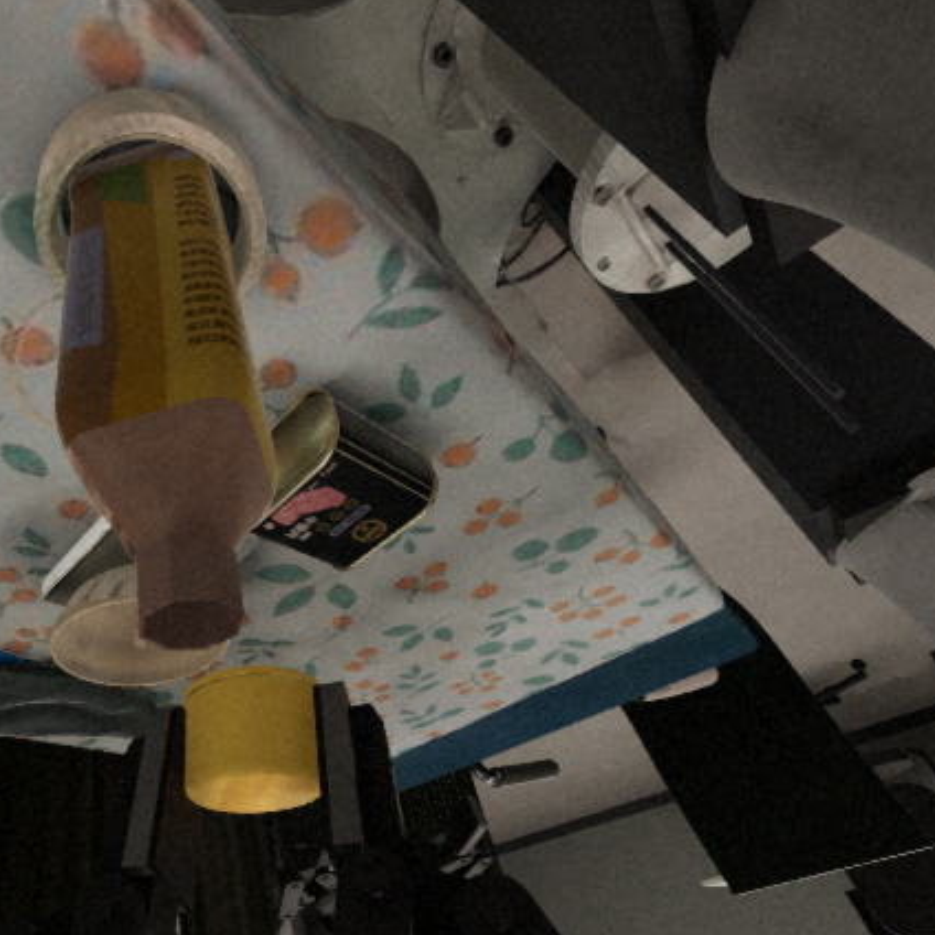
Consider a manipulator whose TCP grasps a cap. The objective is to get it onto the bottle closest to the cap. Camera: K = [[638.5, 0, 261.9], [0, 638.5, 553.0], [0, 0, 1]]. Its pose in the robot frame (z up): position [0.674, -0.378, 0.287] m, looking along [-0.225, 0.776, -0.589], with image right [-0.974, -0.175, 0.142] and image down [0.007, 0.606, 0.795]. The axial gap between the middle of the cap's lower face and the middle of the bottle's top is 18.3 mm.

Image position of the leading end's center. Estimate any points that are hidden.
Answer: [252, 697]

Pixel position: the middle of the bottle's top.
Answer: [190, 625]

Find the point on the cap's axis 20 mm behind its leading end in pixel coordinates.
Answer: [256, 784]

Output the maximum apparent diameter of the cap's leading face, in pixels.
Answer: 140 px

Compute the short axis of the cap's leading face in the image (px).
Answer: 59 px

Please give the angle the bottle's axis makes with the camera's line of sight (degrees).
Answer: 59.4°

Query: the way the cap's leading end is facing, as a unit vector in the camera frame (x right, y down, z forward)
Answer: [-0.04, -0.80, 0.60]

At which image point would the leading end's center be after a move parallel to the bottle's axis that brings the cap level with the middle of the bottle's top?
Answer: [243, 628]

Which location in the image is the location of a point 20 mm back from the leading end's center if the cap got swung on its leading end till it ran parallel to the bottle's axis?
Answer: [265, 783]

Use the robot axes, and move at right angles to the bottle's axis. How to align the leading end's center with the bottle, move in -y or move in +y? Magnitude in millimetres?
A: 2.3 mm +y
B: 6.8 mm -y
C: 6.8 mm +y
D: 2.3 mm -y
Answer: D

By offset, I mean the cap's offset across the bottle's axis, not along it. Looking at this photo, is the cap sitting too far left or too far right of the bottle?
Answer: It's sitting too far right.

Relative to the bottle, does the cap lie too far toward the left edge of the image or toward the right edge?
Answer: It lies too far toward the right edge.

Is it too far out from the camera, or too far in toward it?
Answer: Too far out from the camera, 4.7 mm.

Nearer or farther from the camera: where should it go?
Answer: nearer

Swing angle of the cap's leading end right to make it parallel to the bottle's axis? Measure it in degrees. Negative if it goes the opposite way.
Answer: -5.6

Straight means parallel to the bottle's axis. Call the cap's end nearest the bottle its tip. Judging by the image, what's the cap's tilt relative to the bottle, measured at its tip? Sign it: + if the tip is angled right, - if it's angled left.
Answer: 5.6°

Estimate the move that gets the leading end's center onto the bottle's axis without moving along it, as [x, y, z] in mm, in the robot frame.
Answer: [13.3, -2.3, 0.0]

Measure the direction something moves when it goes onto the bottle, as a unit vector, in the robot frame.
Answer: [0.00, 0.00, -1.00]

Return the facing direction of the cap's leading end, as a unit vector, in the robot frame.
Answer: [-0.10, -0.01, -1.00]
